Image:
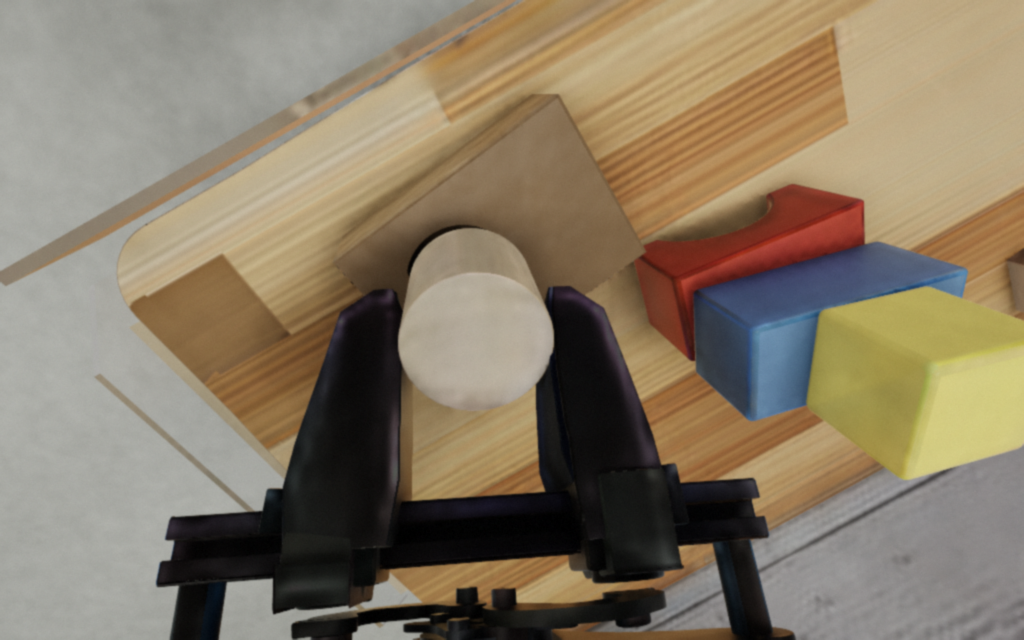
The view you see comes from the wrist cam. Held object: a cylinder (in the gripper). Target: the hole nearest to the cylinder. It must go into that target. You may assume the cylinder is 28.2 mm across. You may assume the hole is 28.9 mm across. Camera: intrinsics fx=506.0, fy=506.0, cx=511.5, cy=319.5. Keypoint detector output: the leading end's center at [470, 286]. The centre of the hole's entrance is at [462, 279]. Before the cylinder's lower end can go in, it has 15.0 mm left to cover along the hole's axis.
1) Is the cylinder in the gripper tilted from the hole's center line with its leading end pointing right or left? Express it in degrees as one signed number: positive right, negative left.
5

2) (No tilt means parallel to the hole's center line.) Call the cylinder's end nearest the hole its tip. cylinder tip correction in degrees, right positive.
-5

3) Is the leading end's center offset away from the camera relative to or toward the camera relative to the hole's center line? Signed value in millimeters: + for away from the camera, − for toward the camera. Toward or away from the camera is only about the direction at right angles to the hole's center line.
-3
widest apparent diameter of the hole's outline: 110 px
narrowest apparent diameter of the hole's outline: 103 px
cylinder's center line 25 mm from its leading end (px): [476, 334]
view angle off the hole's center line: 20°
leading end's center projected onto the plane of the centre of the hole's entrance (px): [463, 267]
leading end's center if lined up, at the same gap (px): [470, 300]
